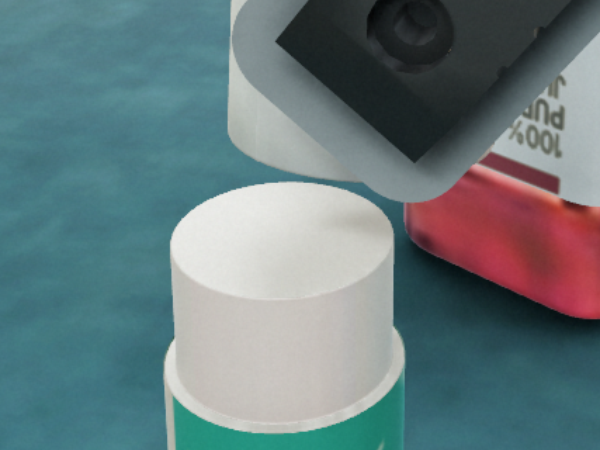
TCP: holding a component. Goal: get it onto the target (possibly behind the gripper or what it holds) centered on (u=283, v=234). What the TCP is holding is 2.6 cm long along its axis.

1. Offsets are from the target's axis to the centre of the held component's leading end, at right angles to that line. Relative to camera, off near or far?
Near

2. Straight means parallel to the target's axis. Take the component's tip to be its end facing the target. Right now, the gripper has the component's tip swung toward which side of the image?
Left

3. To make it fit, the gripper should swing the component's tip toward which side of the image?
Right

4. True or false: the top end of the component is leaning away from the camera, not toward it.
True

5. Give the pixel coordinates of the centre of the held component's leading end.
(362, 132)

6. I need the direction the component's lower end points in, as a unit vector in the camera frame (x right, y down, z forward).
[-0.07, 0.97, 0.23]

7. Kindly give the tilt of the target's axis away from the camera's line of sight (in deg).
59 degrees

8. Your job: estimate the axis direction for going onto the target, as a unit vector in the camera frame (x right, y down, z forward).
[-0.02, 0.94, 0.35]

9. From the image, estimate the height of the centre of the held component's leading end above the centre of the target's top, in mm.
12.4 mm

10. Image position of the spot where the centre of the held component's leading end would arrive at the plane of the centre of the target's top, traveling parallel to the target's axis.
(362, 246)
